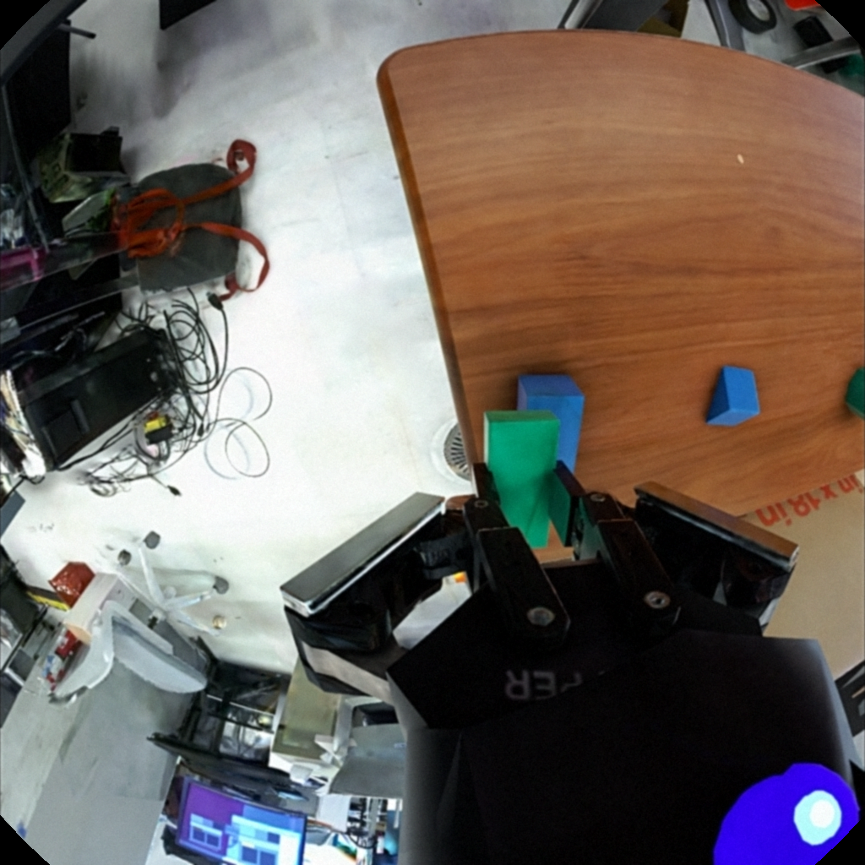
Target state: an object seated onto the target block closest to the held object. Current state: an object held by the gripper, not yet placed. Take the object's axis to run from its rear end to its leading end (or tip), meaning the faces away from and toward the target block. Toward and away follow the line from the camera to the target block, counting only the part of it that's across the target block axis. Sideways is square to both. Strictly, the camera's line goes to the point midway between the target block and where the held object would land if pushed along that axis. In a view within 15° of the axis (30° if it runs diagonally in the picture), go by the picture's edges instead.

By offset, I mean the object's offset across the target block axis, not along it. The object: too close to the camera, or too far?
Too close

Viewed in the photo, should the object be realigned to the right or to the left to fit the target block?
Right

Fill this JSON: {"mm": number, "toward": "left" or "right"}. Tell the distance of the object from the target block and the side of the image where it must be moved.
{"mm": 20.5, "toward": "right"}

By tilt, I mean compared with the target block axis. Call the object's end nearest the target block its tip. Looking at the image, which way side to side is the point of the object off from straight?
Left

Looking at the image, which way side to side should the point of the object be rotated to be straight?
Right

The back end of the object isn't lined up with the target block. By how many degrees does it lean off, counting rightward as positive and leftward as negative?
+5°

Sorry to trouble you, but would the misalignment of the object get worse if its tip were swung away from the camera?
Yes
